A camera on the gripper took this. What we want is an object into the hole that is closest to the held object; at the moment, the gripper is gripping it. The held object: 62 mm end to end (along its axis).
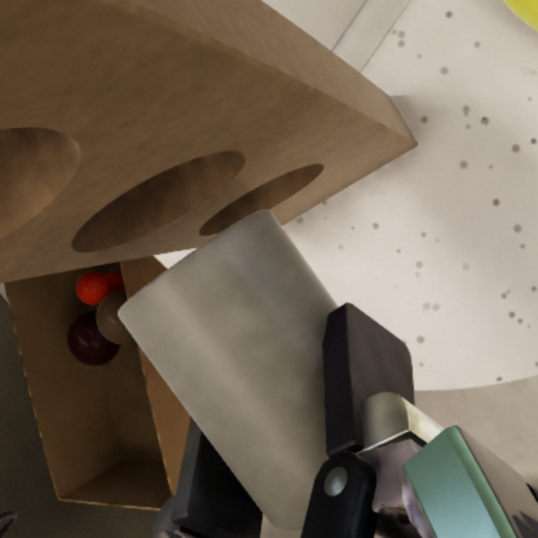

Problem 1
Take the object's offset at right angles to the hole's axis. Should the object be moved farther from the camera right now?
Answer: No
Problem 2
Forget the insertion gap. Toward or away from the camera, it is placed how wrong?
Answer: Too far away from the camera
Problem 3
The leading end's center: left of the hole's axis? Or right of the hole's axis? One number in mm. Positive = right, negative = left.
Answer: 0.4
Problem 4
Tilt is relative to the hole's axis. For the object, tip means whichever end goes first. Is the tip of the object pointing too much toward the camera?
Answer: Yes
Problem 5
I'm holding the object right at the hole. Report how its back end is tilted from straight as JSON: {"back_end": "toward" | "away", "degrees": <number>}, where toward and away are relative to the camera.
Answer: {"back_end": "away", "degrees": 4}
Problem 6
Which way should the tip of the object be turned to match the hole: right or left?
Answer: Right
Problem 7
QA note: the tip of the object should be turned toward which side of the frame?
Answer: Right
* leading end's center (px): [191, 259]
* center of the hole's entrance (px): [159, 204]
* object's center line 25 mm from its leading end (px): [254, 348]
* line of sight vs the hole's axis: 76 degrees
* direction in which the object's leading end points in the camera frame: [-0.58, -0.81, -0.01]
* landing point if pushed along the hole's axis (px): [164, 209]
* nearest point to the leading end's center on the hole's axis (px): [187, 257]
